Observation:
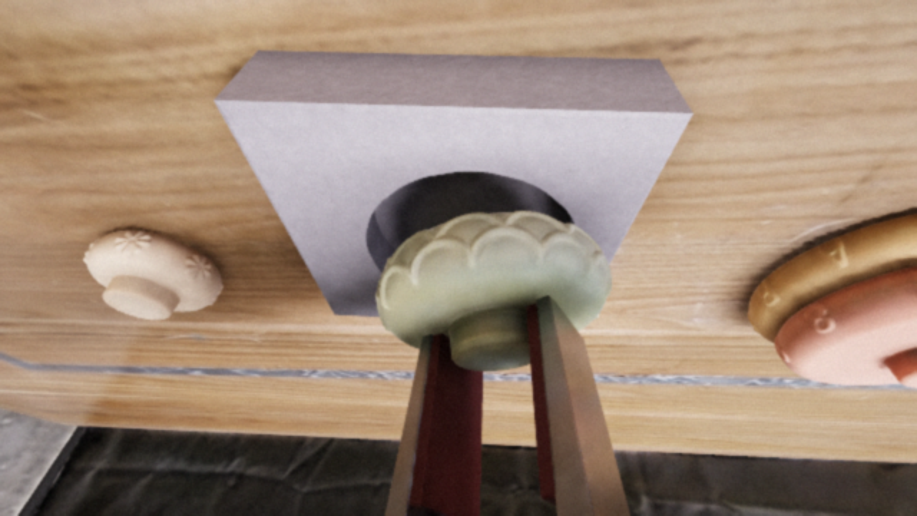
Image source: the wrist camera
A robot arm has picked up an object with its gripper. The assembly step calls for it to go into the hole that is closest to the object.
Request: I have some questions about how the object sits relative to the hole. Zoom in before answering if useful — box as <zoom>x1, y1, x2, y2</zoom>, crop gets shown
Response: <zoom>270, 0, 770, 500</zoom>
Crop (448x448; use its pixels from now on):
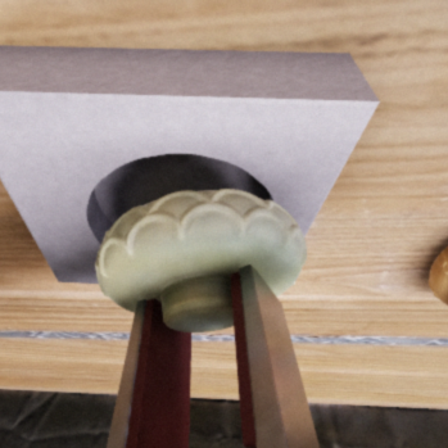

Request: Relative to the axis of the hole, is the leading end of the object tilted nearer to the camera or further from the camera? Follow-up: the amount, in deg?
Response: nearer, 4°

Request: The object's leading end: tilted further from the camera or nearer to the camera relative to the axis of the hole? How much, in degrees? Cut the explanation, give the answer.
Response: nearer, 4°

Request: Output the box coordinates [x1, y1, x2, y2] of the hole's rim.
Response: [86, 153, 276, 274]

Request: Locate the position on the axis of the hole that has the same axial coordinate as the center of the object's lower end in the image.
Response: x=179, y=247

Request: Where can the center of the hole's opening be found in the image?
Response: x=180, y=227

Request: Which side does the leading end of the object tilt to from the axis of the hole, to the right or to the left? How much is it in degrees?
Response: left, 7°

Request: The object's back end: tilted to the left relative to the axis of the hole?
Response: no

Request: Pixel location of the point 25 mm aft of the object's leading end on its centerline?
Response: x=205, y=315

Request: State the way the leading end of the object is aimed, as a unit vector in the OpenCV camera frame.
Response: [-0.06, -0.83, 0.55]

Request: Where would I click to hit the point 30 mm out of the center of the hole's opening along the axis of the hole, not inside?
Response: x=176, y=303

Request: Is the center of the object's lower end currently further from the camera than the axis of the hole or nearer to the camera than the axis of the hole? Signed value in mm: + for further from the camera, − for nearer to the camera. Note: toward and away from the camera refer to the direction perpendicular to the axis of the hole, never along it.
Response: -1.8

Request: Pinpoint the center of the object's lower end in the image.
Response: x=196, y=244

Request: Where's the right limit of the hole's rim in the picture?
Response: x=274, y=229

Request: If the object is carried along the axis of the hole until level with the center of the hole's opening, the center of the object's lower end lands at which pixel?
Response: x=196, y=225

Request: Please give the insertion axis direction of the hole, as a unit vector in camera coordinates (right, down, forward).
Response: [0.05, -0.79, 0.61]

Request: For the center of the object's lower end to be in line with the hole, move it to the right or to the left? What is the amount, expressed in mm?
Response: left, 6.0 mm
